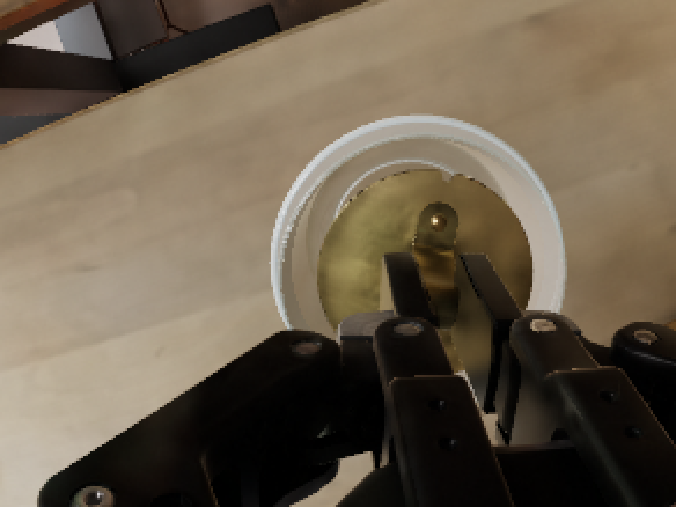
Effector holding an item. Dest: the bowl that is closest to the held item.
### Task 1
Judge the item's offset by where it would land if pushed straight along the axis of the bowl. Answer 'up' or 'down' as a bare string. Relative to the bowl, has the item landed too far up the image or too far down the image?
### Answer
up
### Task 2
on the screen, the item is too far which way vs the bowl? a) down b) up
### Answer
b
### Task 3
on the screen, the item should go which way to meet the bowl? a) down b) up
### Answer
a
